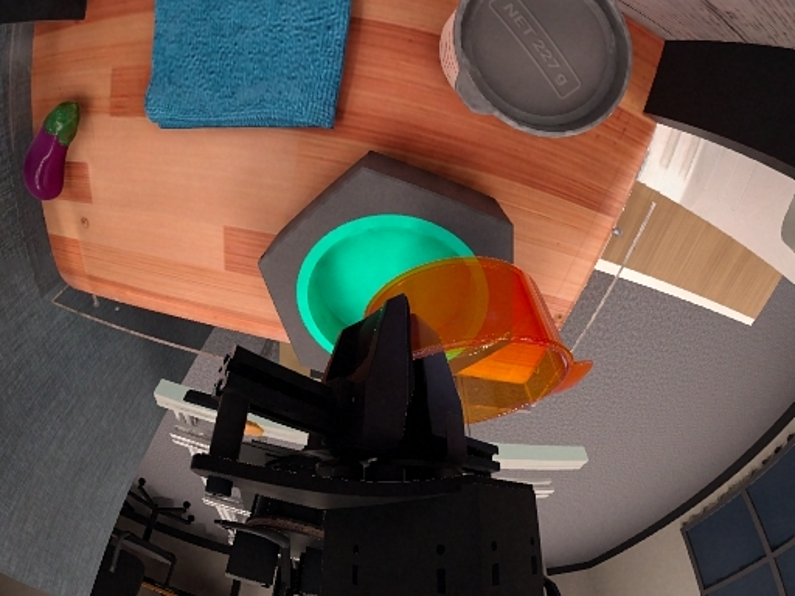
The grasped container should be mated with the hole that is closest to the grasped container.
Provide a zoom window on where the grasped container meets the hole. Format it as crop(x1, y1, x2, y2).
crop(190, 80, 650, 540)
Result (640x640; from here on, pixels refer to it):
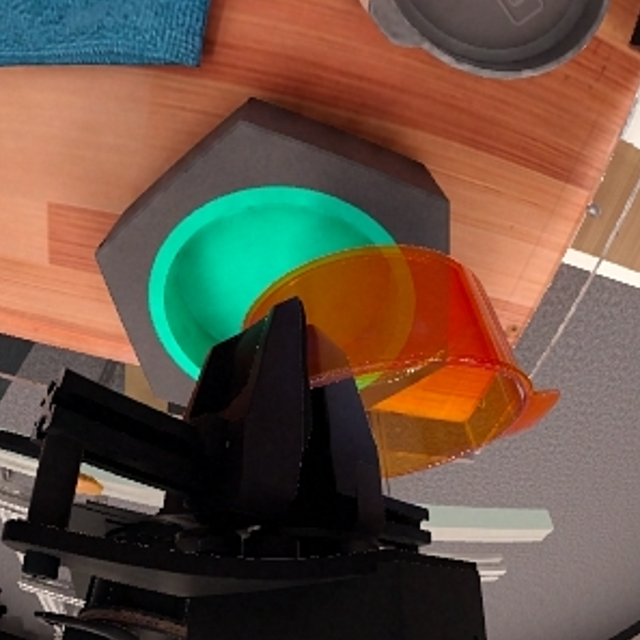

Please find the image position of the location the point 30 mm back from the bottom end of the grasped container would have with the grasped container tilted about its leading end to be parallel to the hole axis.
(375, 389)

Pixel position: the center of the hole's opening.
(281, 314)

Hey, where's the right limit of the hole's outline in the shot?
(401, 307)

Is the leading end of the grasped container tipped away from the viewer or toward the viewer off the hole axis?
Toward

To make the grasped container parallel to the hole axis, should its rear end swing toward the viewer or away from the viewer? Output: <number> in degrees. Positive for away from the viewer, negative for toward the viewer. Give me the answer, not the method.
-19

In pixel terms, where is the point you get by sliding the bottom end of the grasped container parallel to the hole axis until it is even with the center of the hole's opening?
(359, 299)

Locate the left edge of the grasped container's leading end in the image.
(245, 336)

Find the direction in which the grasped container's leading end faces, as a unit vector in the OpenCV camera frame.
[-0.08, -0.80, 0.59]

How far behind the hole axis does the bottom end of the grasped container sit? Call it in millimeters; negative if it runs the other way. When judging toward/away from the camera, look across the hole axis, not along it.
-4.4

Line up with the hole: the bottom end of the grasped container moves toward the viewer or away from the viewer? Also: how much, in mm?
Away, 4.4 mm

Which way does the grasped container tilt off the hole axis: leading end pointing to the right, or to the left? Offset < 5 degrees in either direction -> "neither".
neither

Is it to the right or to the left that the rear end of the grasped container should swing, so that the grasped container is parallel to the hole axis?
Left

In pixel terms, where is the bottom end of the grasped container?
(364, 323)
